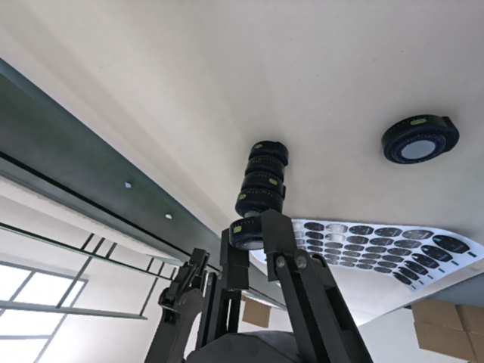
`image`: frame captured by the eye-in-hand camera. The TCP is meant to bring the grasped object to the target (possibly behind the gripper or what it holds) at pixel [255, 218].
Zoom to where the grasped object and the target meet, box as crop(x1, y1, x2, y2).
crop(210, 180, 310, 280)
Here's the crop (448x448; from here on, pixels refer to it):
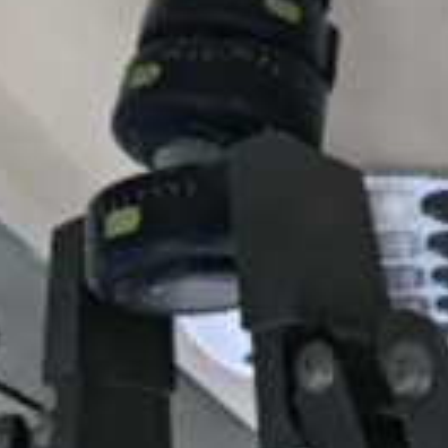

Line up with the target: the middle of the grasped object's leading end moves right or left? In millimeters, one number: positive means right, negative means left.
-0.2

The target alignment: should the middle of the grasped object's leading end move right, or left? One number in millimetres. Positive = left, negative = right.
0.2

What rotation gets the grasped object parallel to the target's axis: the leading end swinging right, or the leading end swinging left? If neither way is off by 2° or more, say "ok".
Right

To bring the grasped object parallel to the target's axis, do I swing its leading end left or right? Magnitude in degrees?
Right, 16°

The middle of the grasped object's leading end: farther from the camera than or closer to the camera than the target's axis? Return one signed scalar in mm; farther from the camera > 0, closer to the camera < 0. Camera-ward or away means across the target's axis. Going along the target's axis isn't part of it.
-1.6

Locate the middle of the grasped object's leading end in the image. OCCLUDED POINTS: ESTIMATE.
[197, 203]

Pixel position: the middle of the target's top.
[202, 173]

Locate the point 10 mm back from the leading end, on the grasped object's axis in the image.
[204, 277]

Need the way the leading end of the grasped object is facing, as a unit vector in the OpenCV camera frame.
[-0.05, -0.83, 0.56]

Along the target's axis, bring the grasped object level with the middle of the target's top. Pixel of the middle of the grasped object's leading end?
[204, 169]

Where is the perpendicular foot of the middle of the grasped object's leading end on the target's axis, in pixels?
[195, 207]

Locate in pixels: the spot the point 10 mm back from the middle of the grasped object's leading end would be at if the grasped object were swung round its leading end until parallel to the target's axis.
[182, 275]
